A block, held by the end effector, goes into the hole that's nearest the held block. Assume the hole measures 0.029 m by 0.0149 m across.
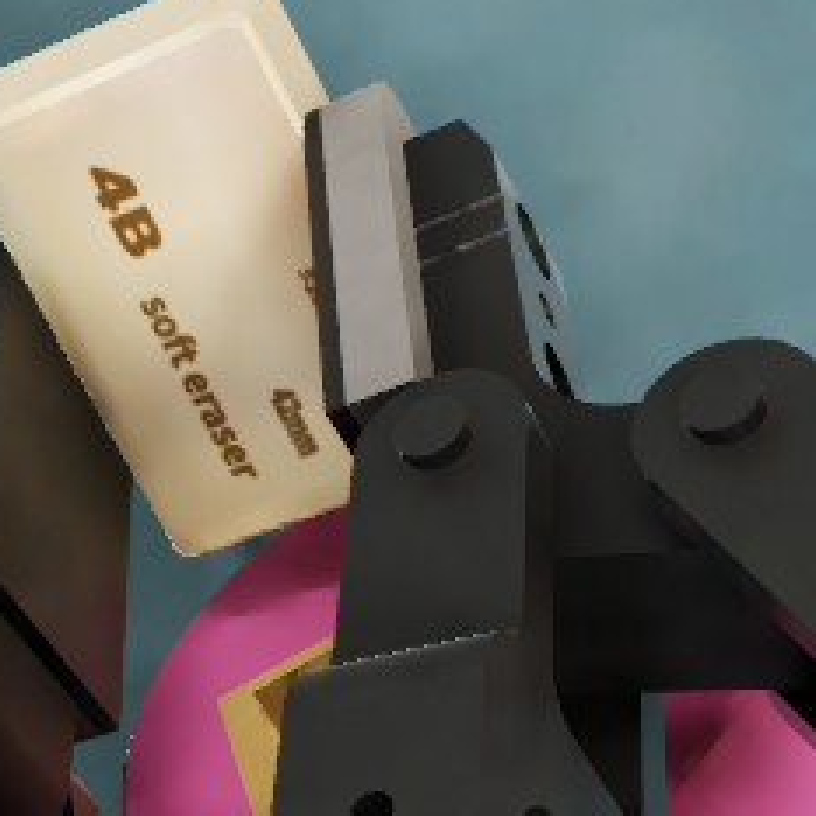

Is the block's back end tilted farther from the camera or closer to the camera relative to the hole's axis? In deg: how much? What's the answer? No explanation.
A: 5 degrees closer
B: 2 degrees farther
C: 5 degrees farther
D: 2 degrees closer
C
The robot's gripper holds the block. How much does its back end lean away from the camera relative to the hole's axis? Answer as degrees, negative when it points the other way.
+5
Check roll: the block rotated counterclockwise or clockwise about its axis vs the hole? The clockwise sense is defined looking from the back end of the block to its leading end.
Clockwise
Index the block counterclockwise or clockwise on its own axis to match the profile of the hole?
Counterclockwise
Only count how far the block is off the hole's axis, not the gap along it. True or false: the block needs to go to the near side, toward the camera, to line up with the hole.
True
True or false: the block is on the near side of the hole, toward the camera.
False
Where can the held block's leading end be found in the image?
(331, 480)
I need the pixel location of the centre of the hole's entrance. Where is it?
(431, 656)
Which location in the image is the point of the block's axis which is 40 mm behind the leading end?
(115, 87)
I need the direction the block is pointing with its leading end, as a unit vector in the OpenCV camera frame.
[0.44, 0.84, 0.31]
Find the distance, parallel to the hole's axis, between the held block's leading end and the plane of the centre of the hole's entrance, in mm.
6.2 mm
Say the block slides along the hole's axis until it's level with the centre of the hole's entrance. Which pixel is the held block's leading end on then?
(362, 533)
